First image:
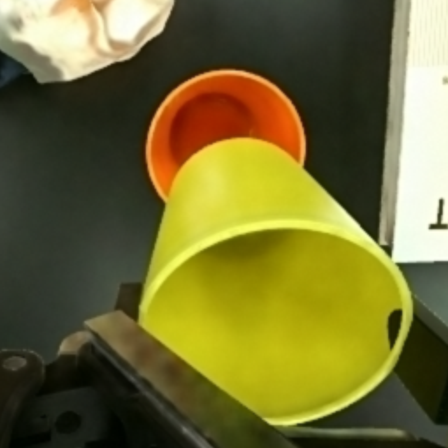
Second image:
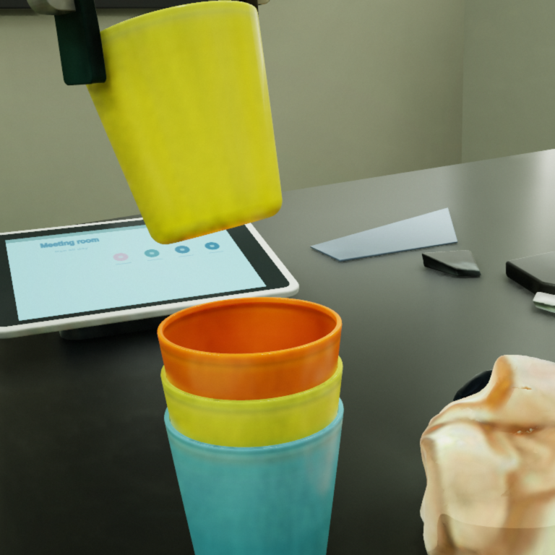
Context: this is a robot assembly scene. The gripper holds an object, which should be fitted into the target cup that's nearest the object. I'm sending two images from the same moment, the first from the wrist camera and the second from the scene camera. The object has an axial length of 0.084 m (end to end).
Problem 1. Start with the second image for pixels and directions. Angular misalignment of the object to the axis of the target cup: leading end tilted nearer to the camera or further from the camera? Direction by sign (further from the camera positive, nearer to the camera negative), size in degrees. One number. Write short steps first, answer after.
If it were straight, the object would be seen about 78° from end-on
It's seen about 91° from end-on
Its tail end leans 91 - 78 = 13° further from the camera, so its leading end points nearer to the camera
Final answer: -13

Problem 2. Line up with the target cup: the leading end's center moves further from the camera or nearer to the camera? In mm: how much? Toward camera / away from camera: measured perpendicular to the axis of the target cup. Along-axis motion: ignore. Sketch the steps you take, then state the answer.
Leading end at (220, 230), target cup at (249, 322)
Gap along the axis ≈ 38.3 mm
Pushed straight in, it lands at (225, 317)
Its miss has a component of 7.1 px further from the camera
Scale that way ≈ 0.72 px/mm
Offset = 7.1 / 0.72 = 9.9 mm
Final answer: 9.9 mm nearer

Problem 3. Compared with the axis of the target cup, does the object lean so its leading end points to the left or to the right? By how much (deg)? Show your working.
Leading end at (220, 230)
50 mm back along its center line: (188, 114)
If it were straight, that would be at (212, 109)
The difference has a component of 25.3 px to the left
At about 2.44 px/mm, that's 25.3 / 2.44 = 10.4 mm
Its tail end leans asin(10.4 / 50) = 12° that way, so its leading end points to the right
Final answer: 12° right
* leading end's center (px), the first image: (236, 196)
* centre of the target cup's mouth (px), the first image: (225, 152)
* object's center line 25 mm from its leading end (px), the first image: (243, 228)
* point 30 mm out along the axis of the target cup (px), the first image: (232, 160)
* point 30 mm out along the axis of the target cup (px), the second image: (246, 253)
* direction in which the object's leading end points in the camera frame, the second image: [0.26, 0.96, 0.06]
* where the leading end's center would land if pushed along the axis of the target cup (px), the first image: (226, 181)
